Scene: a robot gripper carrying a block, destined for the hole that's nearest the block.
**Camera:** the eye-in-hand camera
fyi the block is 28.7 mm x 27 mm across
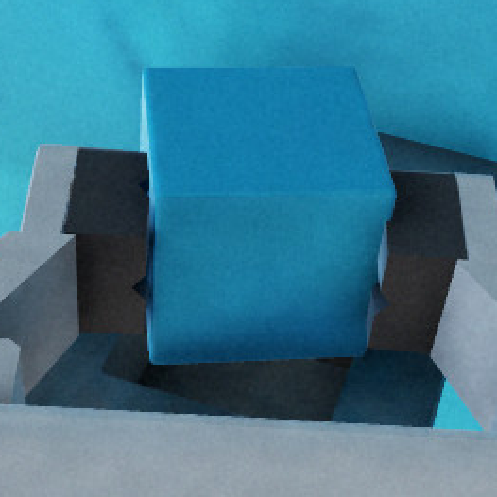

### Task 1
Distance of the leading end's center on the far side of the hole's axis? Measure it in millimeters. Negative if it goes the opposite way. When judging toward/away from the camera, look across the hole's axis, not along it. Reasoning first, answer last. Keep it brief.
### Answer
Leading end at (247, 291), hole at (244, 330)
Gap along the axis ≈ 5.7 mm
Pushed straight in, it lands at (244, 320)
Its miss has a component of 9.7 px away from the camera
Scale that way ≈ 4.98 px/mm
Offset = 9.7 / 4.98 = 1.9 mm
So: +1.9

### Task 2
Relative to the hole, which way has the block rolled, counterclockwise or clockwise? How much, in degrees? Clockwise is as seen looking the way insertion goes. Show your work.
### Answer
Across its leading end, its midline runs from (143, 295) to (348, 288)
Matched to the hole, that would run from (150, 265) to (346, 318)
So it's rolled about 25° counterclockwise
So: 25° counterclockwise

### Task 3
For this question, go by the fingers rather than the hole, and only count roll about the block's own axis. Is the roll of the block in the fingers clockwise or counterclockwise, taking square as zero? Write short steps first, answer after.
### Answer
Across its leading end, its midline runs from (143, 295) to (348, 288)
Square in the fingers, that would run from (143, 285) to (349, 297)
So it's rolled about 8° counterclockwise
So: counterclockwise

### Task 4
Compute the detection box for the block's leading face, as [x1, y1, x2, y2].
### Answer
[138, 225, 366, 368]

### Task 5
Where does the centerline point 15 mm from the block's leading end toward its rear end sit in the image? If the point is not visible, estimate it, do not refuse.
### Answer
(255, 209)

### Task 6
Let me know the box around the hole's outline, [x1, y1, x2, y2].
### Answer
[98, 238, 376, 439]

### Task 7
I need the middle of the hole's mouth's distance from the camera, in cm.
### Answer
17.6 cm

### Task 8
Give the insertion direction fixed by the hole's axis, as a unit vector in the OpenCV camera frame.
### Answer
[-0.09, 0.76, 0.64]

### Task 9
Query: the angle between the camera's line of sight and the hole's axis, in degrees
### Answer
45

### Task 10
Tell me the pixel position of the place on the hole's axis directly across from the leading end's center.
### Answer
(247, 301)

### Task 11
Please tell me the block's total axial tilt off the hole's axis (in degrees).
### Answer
1
